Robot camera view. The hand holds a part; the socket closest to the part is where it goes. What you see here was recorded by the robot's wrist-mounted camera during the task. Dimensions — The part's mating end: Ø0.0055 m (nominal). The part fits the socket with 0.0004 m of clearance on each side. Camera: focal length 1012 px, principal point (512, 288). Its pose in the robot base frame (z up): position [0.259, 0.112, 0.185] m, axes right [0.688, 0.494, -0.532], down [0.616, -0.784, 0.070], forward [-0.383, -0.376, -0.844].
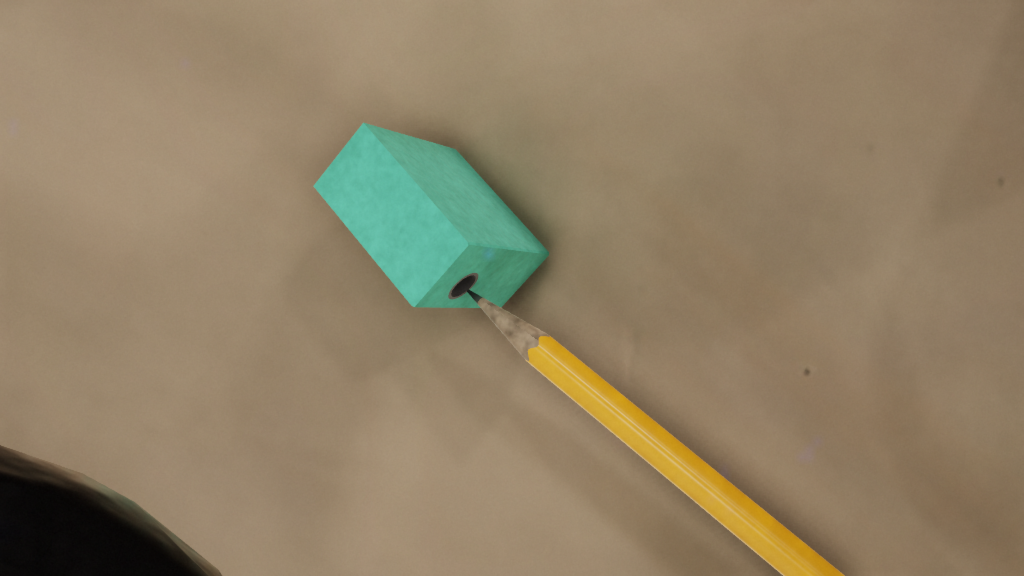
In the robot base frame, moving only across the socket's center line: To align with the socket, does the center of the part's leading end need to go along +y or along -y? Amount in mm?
+y, 0.8 mm
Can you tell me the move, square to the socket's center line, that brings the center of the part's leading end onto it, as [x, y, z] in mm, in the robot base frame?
[0.1, 0.8, 1.7]
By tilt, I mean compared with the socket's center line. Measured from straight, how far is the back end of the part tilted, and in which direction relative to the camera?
2°, toward the camera
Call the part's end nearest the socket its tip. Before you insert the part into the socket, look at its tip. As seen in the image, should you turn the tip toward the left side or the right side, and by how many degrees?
The right side, 9 degrees
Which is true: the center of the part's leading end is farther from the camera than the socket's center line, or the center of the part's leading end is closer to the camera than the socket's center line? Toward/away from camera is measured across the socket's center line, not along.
Farther
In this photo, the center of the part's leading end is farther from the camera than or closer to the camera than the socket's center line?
Farther
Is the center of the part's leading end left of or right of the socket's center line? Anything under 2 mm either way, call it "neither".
neither
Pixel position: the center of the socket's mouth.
(463, 286)
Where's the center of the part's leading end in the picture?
(467, 290)
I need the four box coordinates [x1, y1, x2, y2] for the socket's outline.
[451, 275, 475, 296]
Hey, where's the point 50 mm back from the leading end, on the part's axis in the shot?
(654, 444)
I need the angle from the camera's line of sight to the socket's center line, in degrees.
69°
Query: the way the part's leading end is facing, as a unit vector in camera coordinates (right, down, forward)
[-0.73, -0.59, 0.35]
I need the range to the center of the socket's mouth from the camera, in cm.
20.9 cm
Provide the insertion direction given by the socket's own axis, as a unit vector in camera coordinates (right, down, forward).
[-0.62, -0.71, 0.33]
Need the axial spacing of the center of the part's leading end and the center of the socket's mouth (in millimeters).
0.5 mm
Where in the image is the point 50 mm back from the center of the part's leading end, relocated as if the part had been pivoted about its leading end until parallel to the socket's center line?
(625, 475)
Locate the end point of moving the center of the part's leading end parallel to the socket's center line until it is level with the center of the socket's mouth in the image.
(465, 288)
